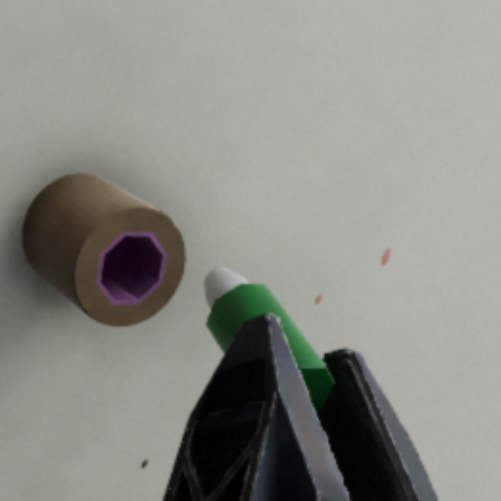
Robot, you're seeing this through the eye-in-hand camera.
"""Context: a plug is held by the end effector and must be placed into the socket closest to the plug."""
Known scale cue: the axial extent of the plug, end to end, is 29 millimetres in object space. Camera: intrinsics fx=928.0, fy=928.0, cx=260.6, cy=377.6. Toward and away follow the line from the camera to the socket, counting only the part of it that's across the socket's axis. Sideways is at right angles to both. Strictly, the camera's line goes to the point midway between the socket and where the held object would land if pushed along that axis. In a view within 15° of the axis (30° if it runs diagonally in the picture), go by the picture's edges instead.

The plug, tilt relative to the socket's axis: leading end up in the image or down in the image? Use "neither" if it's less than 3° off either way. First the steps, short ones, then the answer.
Leading end at (216, 278)
10 mm back along its center line: (242, 316)
If it were straight, that would be at (253, 300)
The difference has a component of 18.3 px down in the image
At about 6.53 px/mm, that's 18.3 / 6.53 = 2.8 mm
Its rear end leans asin(2.8 / 10) = 16° that way, so its leading end points up in the image
Answer: Up
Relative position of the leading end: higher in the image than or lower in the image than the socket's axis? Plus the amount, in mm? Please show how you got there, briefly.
Leading end at (216, 278), socket at (132, 268)
Gap along the axis ≈ 20.8 mm
Pushed straight in, it lands at (151, 237)
Its miss has a component of 36.1 px up in the image
Scale that way ≈ 5.68 px/mm
Offset = 36.1 / 5.68 = 6.4 mm
Answer: Higher, 6.4 mm
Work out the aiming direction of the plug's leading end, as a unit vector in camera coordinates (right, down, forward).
[-0.43, -0.65, 0.63]
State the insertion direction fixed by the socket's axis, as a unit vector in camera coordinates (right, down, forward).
[-0.59, -0.42, 0.69]
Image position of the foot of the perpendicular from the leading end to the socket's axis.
(195, 312)
